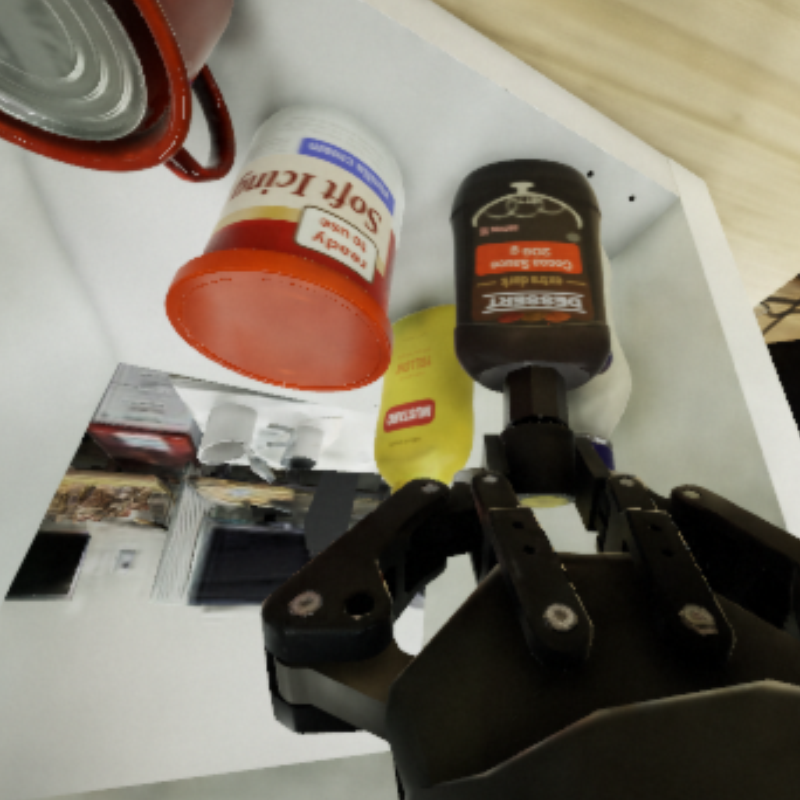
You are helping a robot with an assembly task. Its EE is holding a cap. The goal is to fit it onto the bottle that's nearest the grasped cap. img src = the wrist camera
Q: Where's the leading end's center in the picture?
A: (535, 437)
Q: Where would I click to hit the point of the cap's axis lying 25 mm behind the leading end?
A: (538, 498)
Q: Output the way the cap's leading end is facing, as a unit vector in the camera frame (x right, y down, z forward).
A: [0.00, -0.90, 0.44]
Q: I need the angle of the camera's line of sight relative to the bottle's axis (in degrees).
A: 66.6°
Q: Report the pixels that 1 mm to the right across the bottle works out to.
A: 2.5
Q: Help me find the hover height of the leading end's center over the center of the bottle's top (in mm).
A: 2.4 mm
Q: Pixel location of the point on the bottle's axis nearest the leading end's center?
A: (536, 434)
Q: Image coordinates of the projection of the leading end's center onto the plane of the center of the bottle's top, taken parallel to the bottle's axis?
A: (535, 432)
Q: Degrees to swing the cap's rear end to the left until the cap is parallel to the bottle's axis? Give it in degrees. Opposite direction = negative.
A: 0.0
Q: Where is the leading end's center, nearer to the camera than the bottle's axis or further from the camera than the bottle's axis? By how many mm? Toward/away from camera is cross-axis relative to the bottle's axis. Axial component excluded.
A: Unclear from this view: probably between 5.0 mm nearer and 5.0 mm further. A closer look or another angle would help.
